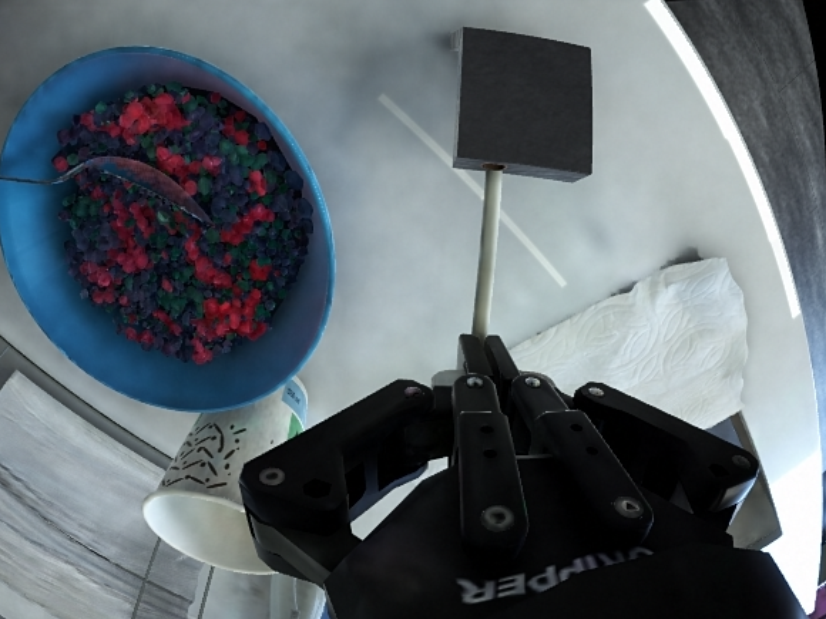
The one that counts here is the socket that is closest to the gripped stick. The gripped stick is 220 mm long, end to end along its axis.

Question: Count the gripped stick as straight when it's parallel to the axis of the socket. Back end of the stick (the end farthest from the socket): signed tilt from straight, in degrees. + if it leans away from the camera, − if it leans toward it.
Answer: 14°
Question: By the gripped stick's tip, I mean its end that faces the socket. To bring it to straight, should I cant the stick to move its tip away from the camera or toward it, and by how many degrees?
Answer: Tip away from the camera, 14°
